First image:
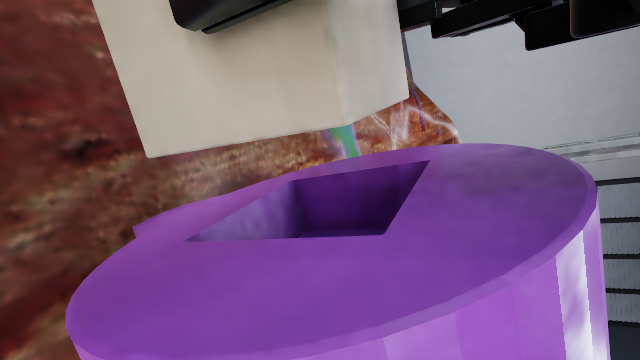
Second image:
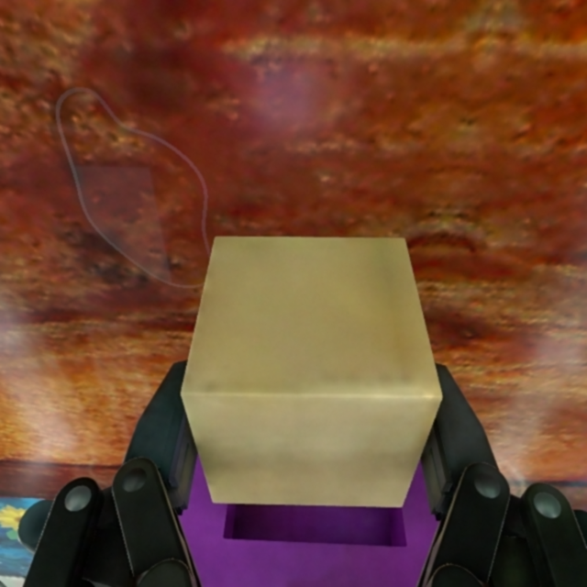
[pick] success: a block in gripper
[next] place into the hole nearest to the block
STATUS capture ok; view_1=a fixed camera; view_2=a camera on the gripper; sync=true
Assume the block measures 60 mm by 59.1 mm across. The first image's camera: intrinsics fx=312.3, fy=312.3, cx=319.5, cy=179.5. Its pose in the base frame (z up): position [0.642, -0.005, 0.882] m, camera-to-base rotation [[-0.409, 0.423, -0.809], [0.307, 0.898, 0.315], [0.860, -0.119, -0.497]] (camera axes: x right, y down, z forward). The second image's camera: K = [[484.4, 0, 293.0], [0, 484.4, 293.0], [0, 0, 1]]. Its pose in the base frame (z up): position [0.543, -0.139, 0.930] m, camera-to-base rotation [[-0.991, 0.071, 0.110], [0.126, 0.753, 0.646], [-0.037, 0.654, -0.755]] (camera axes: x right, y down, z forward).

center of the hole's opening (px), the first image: (319, 196)
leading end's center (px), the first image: (294, 125)
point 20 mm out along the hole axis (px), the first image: (303, 137)
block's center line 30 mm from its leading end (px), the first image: (270, 20)
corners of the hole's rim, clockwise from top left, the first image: (181, 242), (292, 180), (430, 159), (383, 235)
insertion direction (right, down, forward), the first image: [0.25, 0.95, 0.20]
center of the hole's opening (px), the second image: (314, 459)
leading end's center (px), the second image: (306, 422)
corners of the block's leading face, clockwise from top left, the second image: (232, 355), (381, 358), (402, 508), (211, 504)
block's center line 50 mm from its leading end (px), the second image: (309, 328)
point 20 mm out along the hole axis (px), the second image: (316, 430)
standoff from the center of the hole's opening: 24.7 mm
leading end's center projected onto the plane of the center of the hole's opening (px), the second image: (304, 459)
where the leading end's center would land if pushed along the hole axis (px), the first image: (314, 200)

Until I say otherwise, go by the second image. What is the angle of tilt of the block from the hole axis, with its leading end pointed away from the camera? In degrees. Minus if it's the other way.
3

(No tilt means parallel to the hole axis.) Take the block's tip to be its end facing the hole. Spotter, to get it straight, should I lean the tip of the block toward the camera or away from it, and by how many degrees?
Toward the camera, 3°

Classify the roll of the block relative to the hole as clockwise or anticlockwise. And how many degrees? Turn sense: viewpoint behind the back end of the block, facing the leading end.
anticlockwise, 1°

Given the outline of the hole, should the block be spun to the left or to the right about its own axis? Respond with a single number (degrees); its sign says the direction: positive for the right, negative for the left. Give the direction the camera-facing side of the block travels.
-1

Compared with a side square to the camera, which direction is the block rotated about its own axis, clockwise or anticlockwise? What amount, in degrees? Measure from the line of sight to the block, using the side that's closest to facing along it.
anticlockwise, 1°

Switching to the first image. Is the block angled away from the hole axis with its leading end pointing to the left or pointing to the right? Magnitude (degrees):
left, 2°

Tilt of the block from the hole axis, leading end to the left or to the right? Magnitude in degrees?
left, 2°
